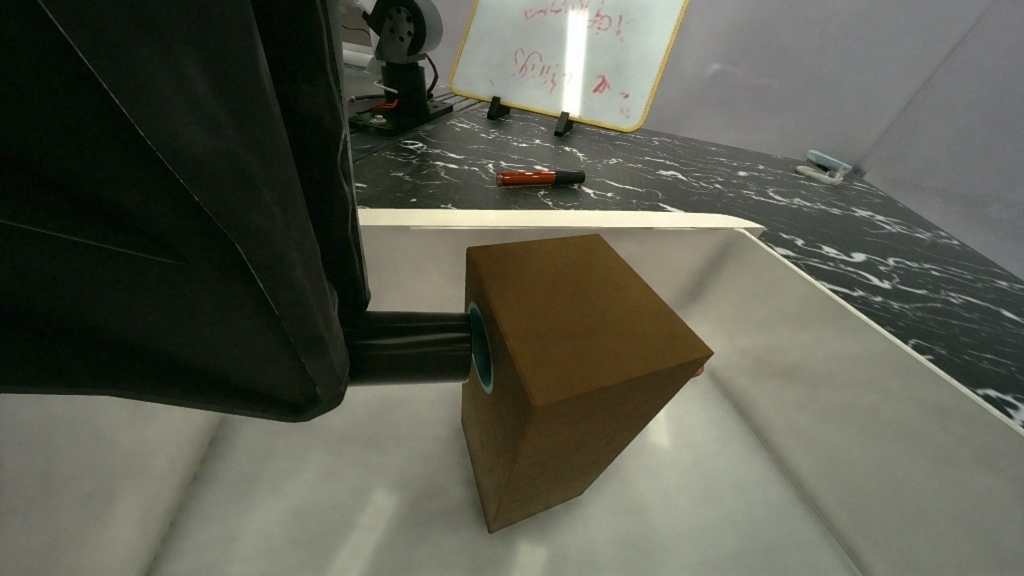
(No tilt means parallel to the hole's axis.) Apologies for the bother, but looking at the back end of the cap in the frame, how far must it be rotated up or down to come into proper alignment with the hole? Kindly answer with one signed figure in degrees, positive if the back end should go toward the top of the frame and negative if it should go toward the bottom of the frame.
-11.3°
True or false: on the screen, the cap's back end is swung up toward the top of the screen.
True
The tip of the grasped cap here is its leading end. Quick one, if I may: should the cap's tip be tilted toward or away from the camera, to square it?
Away
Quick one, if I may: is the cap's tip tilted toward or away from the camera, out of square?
Toward
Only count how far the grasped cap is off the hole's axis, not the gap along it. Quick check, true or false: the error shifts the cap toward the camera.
True
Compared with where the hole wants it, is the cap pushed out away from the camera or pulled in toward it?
Pulled in
